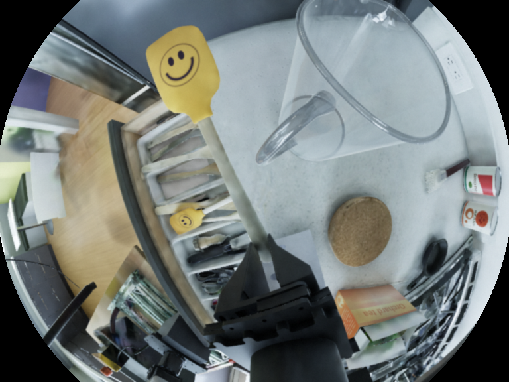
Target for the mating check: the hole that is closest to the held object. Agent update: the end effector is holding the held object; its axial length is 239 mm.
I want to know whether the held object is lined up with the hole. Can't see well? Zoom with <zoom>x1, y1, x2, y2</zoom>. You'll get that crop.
<zoom>230, 210, 330, 310</zoom>
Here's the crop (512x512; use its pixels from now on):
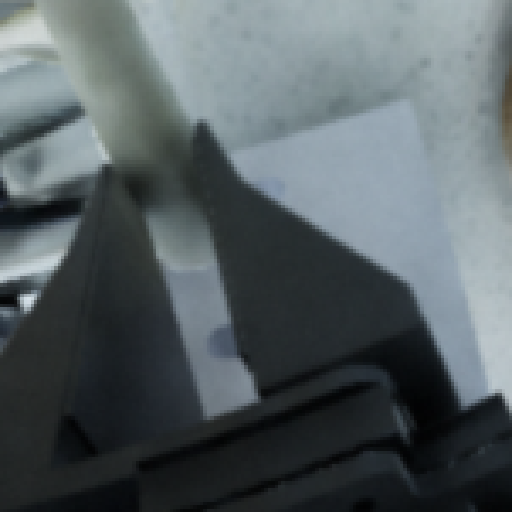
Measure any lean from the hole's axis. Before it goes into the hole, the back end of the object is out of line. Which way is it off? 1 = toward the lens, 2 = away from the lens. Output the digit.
2
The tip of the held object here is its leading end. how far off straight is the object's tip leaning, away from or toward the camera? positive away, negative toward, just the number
-6°
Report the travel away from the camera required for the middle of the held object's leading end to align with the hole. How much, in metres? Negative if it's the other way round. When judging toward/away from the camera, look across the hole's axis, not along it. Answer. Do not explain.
-0.003
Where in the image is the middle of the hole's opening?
[253, 335]
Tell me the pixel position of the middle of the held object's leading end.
[209, 259]
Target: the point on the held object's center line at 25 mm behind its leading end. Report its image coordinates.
[166, 173]
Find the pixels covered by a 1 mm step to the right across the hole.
4.5
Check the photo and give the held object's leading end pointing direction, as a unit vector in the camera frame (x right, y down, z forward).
[0.38, 0.86, 0.34]
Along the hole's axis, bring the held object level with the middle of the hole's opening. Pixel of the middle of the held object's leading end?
[249, 325]
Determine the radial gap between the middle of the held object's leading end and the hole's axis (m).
0.003
